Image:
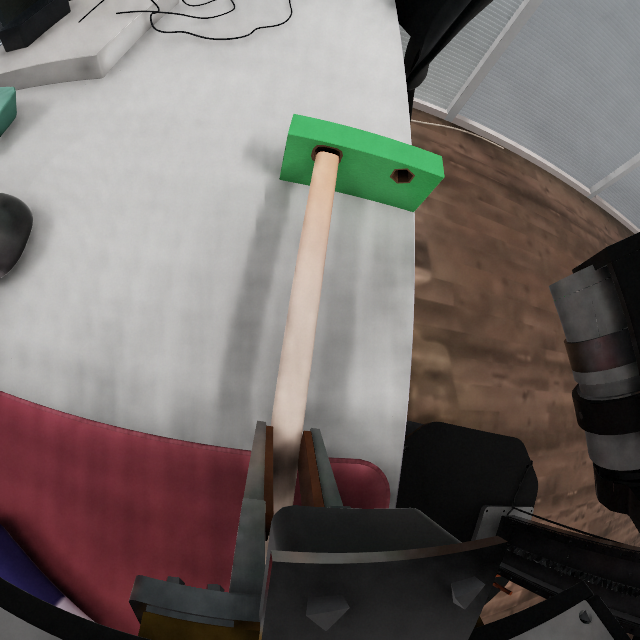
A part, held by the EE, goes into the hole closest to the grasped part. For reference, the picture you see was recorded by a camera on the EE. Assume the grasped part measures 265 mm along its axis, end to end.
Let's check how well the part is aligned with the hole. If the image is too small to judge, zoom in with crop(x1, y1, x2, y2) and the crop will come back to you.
crop(280, 100, 380, 200)
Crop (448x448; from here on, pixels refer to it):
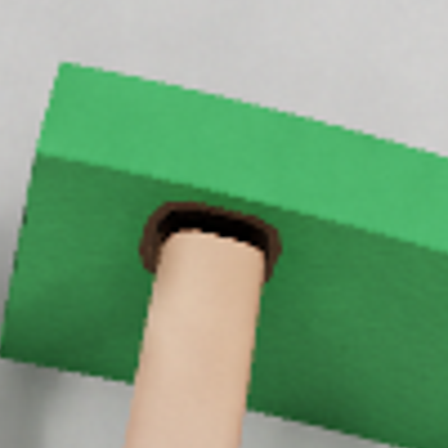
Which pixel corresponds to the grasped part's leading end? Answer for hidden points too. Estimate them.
[210, 266]
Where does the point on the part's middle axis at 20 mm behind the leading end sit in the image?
[192, 377]
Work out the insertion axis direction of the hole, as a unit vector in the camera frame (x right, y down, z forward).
[0.11, -0.96, 0.27]
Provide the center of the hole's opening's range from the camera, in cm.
20.3 cm
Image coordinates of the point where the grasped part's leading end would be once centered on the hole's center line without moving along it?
[204, 280]
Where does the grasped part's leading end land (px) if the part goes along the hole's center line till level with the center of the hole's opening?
[215, 235]
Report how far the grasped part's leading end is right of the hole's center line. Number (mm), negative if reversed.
0
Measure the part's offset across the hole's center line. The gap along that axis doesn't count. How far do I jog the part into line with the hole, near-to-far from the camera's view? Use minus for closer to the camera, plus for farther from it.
+3 mm
